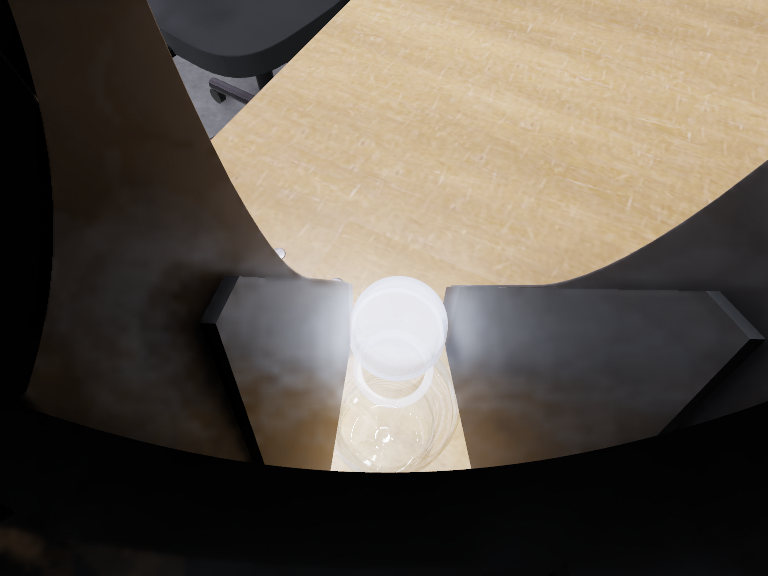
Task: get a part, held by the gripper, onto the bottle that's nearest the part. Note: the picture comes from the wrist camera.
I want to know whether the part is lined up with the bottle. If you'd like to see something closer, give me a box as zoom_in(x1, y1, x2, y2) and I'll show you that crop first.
zoom_in(270, 210, 500, 440)
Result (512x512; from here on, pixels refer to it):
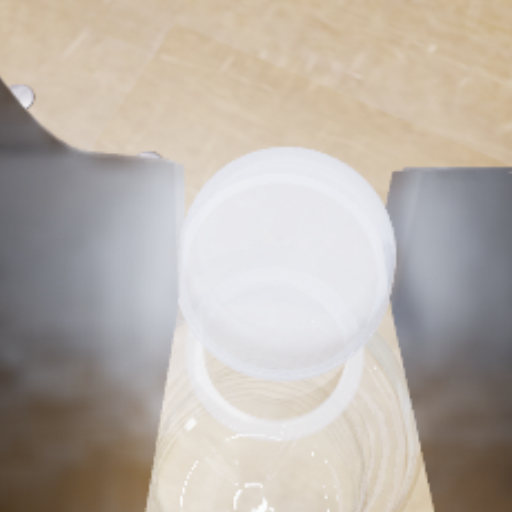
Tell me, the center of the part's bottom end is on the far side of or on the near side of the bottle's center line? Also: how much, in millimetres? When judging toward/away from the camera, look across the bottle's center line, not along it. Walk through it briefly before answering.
Lower end at (282, 273), bottle at (274, 348)
Gap along the axis ≈ 34.0 mm
Pushed straight on, it lands at (271, 351)
Its miss has a component of 3.1 px to the near side
Scale that way ≈ 5.93 px/mm
Offset = 3.1 / 5.93 = 0.5 mm
Answer: Near side, 0.5 mm
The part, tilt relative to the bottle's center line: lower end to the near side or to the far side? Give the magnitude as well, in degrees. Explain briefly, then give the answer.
If it were straight, the part would be seen about 22° from end-on
It's seen about 15° from end-on
Its top leans 22 - 15 = 7° to the near side, so its lower end points to the far side
Answer: Far side, 7 degrees
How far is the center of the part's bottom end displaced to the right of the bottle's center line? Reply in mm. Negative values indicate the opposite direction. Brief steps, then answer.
Lower end at (282, 273), bottle at (274, 348)
Gap along the axis ≈ 34.0 mm
Pushed straight on, it lands at (271, 351)
Its miss has a component of 2.8 px left
Scale that way ≈ 6.12 px/mm
Offset = 2.8 / 6.12 = 0.5 mm
Answer: -0.5
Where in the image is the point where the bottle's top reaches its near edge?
(262, 440)
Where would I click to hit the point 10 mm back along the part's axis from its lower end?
(287, 252)
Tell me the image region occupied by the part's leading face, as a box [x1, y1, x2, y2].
[175, 173, 388, 381]
